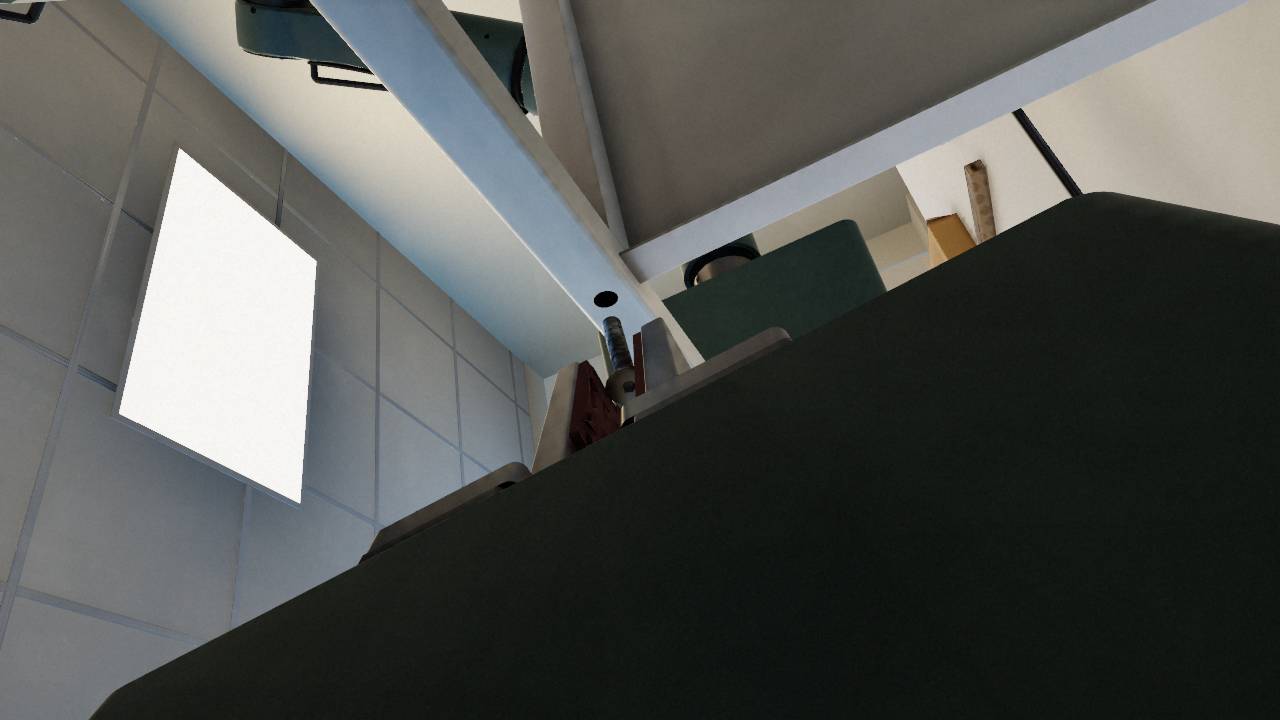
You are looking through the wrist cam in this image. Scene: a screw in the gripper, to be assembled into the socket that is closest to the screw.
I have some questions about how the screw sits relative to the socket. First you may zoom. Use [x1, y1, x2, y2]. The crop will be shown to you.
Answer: [520, 240, 760, 480]
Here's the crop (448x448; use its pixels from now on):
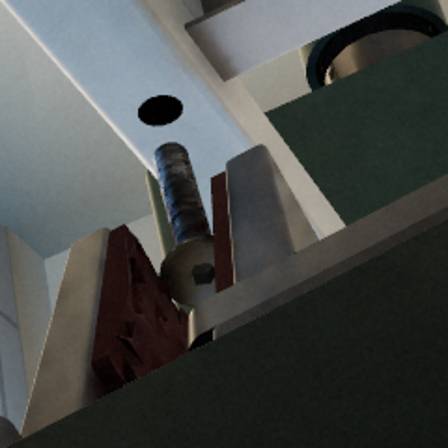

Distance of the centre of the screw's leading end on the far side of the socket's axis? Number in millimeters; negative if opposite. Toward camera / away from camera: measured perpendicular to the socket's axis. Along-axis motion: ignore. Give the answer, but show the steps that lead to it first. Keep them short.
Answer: Leading end at (169, 154), socket at (160, 110)
Gap along the axis ≈ 11.4 mm
Pushed straight in, it lands at (156, 92)
Its miss has a component of 18.8 px toward the camera
Scale that way ≈ 4.88 px/mm
Offset = 18.8 / 4.88 = 3.9 mm
=> -3.9

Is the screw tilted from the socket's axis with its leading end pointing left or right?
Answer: left

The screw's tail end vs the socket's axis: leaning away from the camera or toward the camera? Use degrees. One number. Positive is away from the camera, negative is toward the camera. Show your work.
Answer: Leading end at (169, 154)
20 mm back along its center line: (195, 245)
If it were straight, that would be at (194, 276)
The difference has a component of 25.3 px toward the camera
At about 4.77 px/mm, that's 25.3 / 4.77 = 5.3 mm
Its tail end leans asin(5.3 / 20) = 15° that way, so its leading end points away from the camera
=> -15

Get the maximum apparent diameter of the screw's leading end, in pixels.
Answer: 36 px

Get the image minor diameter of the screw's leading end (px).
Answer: 29 px

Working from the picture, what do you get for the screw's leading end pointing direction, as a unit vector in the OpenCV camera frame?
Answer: [-0.18, -0.59, 0.79]
